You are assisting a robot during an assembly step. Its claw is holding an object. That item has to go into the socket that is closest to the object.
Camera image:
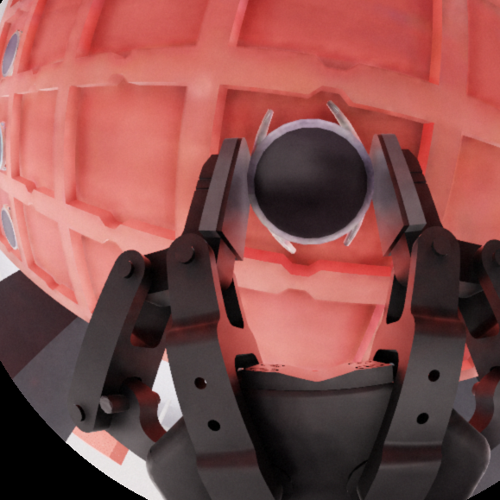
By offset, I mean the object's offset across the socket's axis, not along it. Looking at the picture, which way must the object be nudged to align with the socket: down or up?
Down

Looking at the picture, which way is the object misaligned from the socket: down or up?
Up

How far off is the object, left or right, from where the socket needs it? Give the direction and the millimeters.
2.0 mm left
